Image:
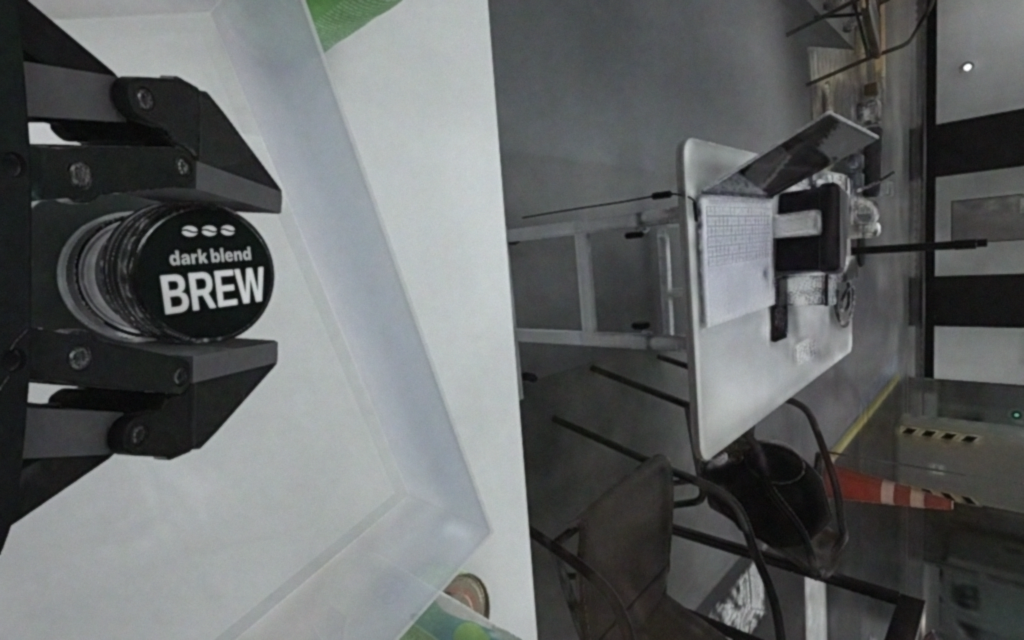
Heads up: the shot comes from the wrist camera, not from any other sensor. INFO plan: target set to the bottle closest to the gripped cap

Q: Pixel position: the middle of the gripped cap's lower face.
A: (179, 272)

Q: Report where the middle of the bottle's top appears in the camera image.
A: (165, 274)

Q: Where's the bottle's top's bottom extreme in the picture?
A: (166, 331)

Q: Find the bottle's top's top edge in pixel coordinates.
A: (164, 217)

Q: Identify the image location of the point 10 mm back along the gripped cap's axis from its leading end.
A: (197, 273)

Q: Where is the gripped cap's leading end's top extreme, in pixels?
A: (180, 204)

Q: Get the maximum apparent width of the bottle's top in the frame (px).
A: 132 px

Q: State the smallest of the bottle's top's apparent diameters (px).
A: 112 px

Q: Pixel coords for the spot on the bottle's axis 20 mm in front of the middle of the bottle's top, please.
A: (186, 271)

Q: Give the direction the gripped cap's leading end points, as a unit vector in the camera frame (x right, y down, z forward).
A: [-0.82, -0.07, 0.56]

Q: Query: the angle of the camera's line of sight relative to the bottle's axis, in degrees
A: 14 degrees

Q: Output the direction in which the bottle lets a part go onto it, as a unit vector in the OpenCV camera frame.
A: [-0.73, -0.02, 0.68]

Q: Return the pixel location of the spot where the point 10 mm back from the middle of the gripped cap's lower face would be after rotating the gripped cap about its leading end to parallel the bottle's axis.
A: (190, 271)

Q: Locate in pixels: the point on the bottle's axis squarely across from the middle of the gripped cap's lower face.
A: (179, 272)

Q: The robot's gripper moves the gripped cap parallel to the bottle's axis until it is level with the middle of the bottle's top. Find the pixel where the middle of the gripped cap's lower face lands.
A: (165, 274)

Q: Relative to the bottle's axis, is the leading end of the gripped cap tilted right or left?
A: left

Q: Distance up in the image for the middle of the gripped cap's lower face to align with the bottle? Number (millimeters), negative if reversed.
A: 0.0

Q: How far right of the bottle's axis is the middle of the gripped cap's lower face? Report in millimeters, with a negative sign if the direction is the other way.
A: 0.1

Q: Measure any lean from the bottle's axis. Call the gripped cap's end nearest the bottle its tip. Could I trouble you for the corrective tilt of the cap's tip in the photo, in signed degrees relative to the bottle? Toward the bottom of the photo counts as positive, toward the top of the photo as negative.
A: +3°

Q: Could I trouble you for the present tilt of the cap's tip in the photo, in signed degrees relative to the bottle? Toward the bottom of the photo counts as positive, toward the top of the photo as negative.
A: -3°

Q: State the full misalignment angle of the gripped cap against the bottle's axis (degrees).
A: 9 degrees
